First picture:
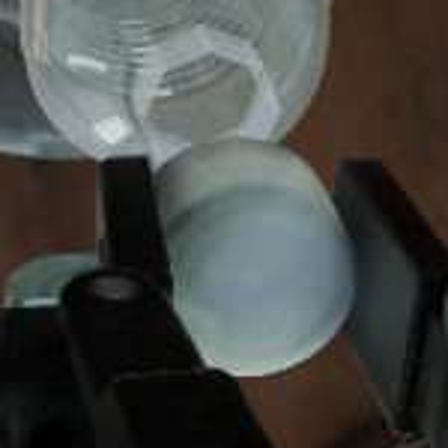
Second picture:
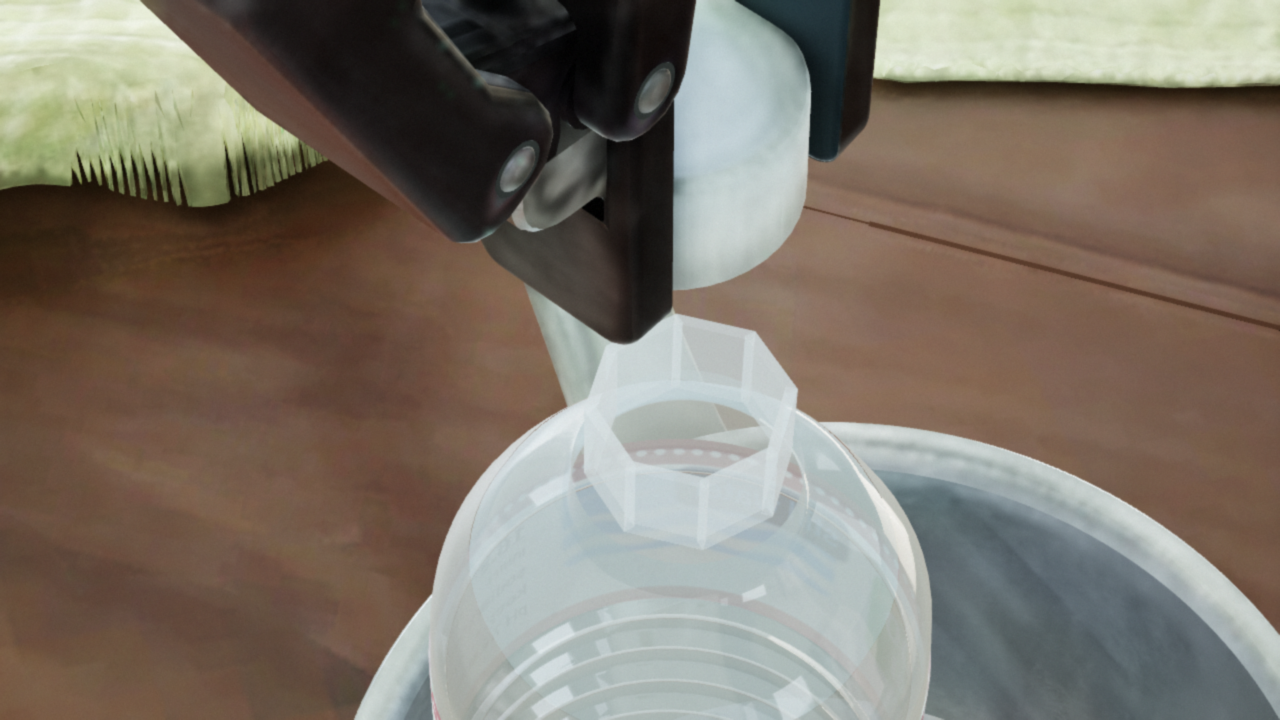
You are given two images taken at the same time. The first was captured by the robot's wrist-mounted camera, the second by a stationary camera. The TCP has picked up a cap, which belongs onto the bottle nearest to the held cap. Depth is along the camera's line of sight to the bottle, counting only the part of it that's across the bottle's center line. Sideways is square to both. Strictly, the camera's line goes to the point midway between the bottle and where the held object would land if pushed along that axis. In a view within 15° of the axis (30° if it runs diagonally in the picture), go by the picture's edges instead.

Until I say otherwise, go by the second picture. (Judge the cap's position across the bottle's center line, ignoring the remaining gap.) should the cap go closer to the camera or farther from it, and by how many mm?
closer to the camera, 4.7 mm
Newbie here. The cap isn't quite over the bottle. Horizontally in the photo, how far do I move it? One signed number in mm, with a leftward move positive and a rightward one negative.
-3.6 mm
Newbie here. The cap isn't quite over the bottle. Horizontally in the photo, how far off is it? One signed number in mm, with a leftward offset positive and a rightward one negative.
+3.6 mm
